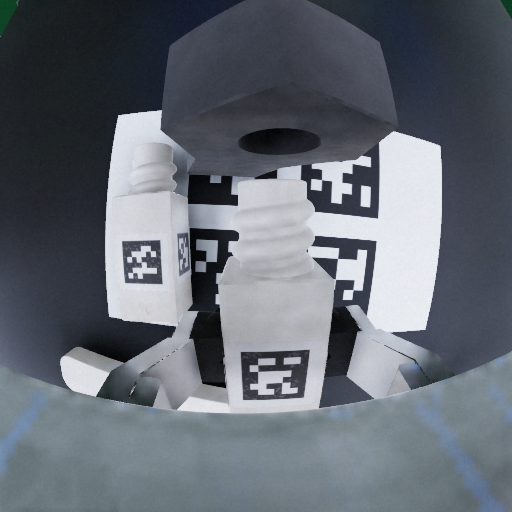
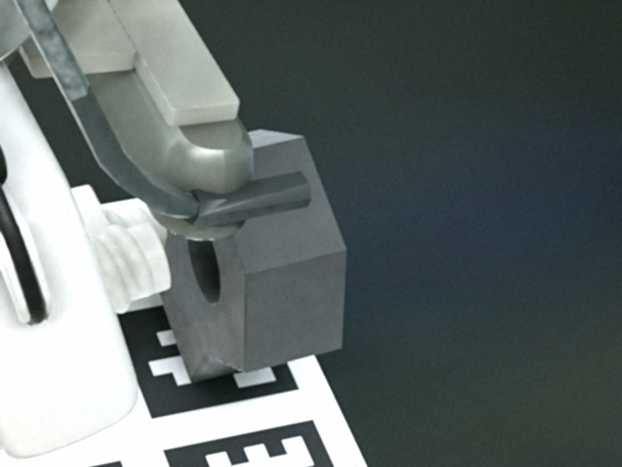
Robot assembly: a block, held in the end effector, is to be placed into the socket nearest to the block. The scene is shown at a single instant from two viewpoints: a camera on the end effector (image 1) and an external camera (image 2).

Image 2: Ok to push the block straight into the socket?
No. Swing the block's tail end 4° toward the top of the picture and 4° to the near side, pivoting on its leading end. Shift the block 4.5 mm toward the bottom of the picture. Then push it straight in.
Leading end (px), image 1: (272, 181)
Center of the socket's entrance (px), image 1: (279, 143)
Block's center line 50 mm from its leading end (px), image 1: (272, 336)
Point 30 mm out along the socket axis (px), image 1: (282, 239)
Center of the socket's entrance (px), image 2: (203, 260)
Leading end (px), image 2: (158, 255)
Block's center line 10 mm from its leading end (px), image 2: (126, 265)
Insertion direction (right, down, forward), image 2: [0.92, -0.22, 0.33]
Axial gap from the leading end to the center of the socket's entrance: 12.9 mm
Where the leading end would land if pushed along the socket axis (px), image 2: (200, 245)
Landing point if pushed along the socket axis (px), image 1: (270, 139)
